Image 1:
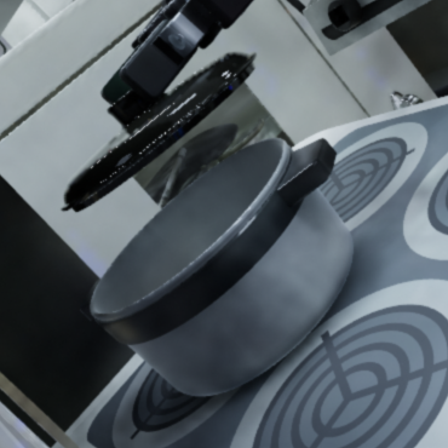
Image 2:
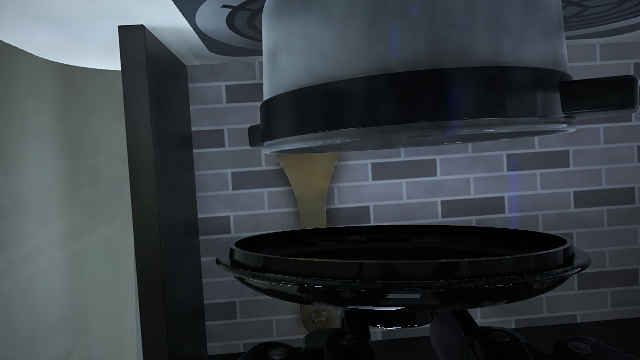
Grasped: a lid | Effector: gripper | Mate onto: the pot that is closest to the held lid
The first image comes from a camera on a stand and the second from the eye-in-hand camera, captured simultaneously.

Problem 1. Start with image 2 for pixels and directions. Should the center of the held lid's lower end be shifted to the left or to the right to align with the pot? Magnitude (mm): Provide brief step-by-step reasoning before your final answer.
Leading end at (391, 237), pot at (409, 144)
Gap along the axis ≈ 33.7 mm
Pushed straight on, it lands at (386, 143)
Its miss has a component of 23.5 px to the left
Scale that way ≈ 2.63 px/mm
Offset = 23.5 / 2.63 = 8.9 mm
=> Right, 8.9 mm
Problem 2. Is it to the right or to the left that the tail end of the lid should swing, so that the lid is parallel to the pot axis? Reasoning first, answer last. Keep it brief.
Leading end at (391, 237)
20 mm back along its center line: (393, 293)
If it were straight, that would be at (395, 292)
The difference has a component of 1.7 px to the left
At about 2.81 px/mm, that's 1.7 / 2.81 = 0.6 mm
Its tail end leans asin(0.6 / 20) = 2° that way, so its leading end points to the right
=> Right
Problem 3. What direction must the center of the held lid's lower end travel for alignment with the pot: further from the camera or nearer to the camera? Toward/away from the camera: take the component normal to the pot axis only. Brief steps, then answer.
Image 2: leading end at (391, 237), pot at (409, 144)
Image 1: leading end at (165, 137), pot at (186, 221)
Let g be the gap along the axis, d the offset away from image 2's camera, and s the offset to the right in image 2
s ≈ -8.9 mm
In image 2 it looks 32.8 mm out along the axis: 1.0 g + 0.03 d = 32.8
In image 1 it looks 20.4 mm across the axis (right is positive): -0.85 d + 0.53 s = 20.4
Solving: g = 33.7 mm, d = -29.5 mm
=> Further
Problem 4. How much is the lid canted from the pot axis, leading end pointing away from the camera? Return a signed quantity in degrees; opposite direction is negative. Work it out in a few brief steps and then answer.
If it were straight, the lid would be seen about 99° from end-on
It's seen about 96° from end-on
Its tail end leans 99 - 96 = 3° nearer to the camera, so its leading end points further from the camera
=> 3
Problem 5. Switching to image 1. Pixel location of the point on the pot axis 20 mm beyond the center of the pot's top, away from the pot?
(158, 190)
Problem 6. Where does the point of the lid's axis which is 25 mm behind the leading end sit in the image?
(133, 97)
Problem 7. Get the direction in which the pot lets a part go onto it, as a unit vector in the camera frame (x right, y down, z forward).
[0.63, 0.74, 0.24]
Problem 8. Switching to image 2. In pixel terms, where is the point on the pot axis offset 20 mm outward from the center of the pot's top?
(412, 192)
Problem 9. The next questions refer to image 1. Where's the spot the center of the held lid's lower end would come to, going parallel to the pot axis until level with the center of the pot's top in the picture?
(208, 186)
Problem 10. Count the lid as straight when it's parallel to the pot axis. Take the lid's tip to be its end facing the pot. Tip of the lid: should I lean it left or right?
Right.
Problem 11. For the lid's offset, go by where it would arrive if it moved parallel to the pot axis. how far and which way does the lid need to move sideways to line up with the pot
19.8 mm left
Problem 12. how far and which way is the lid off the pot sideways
19.8 mm right
